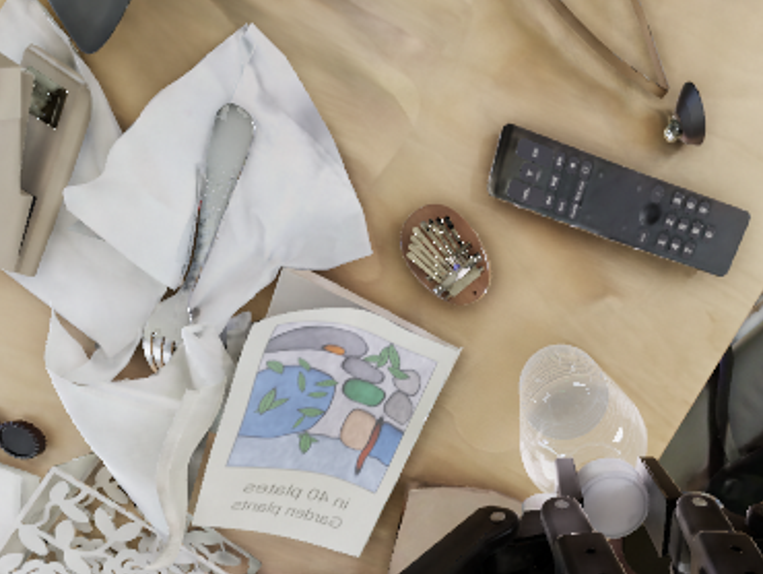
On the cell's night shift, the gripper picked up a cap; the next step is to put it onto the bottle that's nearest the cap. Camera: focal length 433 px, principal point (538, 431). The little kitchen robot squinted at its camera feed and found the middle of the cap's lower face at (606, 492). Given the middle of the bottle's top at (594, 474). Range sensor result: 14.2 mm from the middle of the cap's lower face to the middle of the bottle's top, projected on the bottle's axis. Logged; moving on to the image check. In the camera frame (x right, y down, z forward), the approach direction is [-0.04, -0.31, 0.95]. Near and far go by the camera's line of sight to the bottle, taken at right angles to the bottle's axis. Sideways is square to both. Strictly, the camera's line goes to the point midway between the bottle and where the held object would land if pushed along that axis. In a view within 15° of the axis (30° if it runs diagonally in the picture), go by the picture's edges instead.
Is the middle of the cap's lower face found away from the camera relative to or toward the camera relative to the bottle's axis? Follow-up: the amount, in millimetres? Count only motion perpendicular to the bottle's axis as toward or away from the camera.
Away, 1.6 mm
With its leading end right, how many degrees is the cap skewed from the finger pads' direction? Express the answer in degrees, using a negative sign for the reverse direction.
0
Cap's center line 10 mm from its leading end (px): (611, 504)
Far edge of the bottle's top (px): (606, 502)
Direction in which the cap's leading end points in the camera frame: [-0.02, -0.31, 0.95]
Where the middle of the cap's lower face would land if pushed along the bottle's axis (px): (599, 476)
